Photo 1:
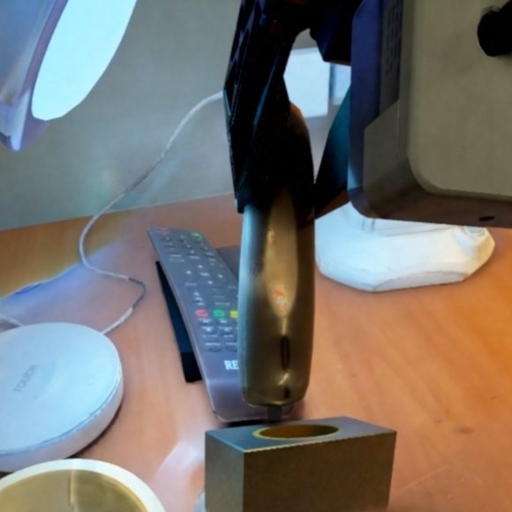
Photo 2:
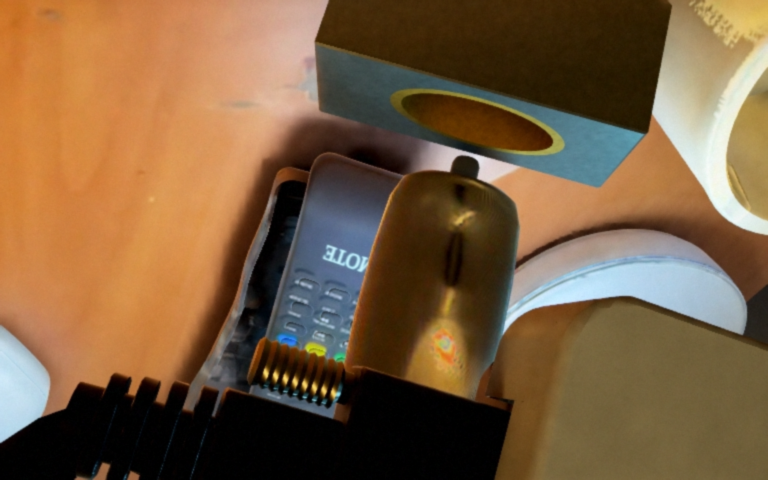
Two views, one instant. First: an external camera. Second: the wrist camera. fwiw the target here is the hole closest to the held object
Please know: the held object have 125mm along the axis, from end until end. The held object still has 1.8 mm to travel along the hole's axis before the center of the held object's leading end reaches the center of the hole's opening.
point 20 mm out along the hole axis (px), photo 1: (302, 384)
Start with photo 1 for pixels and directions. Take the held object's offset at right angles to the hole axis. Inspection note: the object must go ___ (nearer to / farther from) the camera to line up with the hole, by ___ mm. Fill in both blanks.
Nearer to, 14.9 mm
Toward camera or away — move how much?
14.9 mm toward the camera.
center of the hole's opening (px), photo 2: (476, 123)
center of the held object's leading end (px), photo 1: (274, 418)
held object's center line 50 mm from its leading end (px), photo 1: (277, 305)
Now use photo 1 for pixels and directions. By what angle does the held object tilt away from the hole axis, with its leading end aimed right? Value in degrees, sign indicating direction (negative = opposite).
0.8
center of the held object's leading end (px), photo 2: (466, 161)
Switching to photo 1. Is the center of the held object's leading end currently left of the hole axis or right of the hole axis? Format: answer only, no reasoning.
left
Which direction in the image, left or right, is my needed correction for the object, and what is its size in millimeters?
Right, 11.6 mm
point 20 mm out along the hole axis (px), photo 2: (457, 196)
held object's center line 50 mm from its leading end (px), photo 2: (425, 339)
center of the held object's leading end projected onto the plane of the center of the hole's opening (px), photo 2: (468, 155)
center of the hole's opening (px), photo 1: (299, 431)
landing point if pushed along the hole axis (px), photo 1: (274, 422)
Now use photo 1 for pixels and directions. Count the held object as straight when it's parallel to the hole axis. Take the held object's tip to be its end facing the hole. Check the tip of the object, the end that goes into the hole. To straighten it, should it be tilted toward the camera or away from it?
Toward the camera
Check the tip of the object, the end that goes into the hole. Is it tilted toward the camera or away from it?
Away from it
